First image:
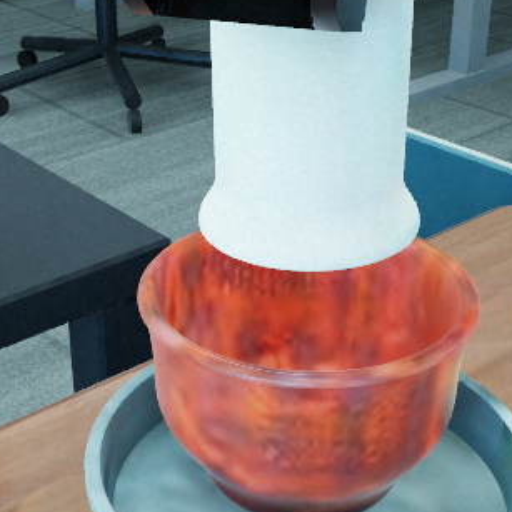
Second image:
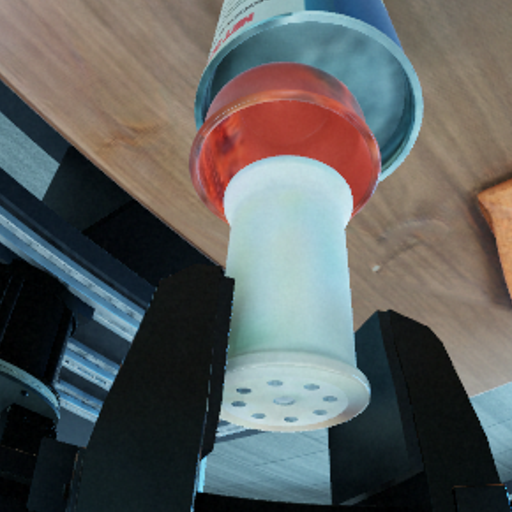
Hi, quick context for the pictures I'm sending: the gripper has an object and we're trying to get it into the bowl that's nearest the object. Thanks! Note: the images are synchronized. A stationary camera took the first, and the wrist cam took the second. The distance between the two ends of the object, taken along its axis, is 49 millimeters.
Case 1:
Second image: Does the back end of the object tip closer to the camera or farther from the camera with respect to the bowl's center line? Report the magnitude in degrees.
1° farther
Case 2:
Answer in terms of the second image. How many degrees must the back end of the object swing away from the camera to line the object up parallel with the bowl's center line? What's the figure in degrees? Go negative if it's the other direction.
-1
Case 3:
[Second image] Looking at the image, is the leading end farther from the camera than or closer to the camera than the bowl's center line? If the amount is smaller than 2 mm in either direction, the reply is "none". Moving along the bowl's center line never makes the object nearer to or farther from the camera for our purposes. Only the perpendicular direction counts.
none
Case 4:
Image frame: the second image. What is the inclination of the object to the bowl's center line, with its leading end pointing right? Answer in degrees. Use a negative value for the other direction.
1
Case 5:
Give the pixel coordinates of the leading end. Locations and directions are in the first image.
[308, 221]
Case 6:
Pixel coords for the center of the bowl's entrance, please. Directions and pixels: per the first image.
[306, 283]
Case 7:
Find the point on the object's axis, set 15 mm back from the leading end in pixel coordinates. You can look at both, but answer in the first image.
[309, 116]
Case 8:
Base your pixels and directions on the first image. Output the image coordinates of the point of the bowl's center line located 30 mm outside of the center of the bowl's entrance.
[312, 77]
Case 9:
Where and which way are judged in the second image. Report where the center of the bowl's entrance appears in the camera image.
[284, 175]
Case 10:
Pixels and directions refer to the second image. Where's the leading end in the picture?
[288, 203]
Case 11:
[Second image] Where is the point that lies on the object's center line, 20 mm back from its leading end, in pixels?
[286, 272]
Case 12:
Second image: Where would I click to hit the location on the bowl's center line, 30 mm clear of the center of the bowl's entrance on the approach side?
[283, 271]
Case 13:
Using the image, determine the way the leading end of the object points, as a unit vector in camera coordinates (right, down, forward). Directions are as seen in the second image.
[0.04, -0.60, 0.80]
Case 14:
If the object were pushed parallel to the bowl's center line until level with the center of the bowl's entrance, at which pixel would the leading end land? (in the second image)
[288, 175]
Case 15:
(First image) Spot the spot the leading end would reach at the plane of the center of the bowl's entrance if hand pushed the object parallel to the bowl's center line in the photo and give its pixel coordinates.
[306, 286]
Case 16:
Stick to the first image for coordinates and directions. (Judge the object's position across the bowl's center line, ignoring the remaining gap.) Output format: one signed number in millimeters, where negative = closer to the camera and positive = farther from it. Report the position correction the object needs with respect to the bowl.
1
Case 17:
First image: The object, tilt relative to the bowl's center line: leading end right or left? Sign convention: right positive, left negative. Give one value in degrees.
1
